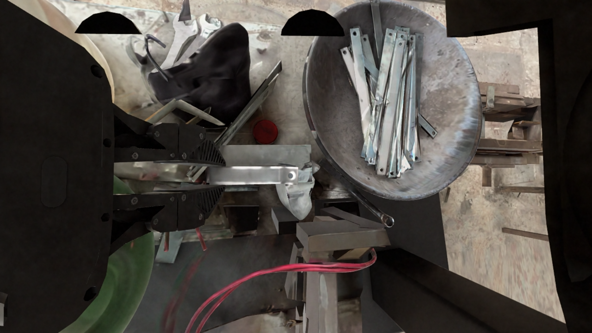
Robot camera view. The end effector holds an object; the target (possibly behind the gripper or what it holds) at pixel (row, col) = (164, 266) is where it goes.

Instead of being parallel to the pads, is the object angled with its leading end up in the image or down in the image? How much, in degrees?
up, 4°

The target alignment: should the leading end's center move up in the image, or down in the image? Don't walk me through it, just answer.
up

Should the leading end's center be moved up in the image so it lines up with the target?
yes

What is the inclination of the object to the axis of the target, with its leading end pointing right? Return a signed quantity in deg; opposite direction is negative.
-10

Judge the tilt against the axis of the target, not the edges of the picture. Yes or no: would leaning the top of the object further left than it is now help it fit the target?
yes

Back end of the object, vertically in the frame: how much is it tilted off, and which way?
7°, down

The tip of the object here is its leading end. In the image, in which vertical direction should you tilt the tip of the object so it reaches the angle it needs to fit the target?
Down

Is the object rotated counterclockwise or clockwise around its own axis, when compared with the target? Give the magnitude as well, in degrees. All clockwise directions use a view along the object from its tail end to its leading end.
clockwise, 1°

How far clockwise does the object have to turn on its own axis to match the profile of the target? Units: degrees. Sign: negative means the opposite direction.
-1

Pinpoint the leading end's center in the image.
[251, 172]

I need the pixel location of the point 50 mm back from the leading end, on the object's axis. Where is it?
[257, 175]

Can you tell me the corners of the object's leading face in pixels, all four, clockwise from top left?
[211, 164], [285, 165], [285, 178], [211, 180]

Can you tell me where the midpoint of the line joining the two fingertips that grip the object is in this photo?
[212, 175]

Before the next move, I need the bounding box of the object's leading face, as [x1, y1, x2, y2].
[211, 164, 285, 180]

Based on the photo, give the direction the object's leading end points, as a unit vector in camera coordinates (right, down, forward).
[-0.35, -0.04, 0.94]

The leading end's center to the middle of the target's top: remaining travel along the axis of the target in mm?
Can't tell exactly when looking along the axis: about 0 to 27 mm. A side view would help.

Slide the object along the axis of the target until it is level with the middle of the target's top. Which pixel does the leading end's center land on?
[251, 172]
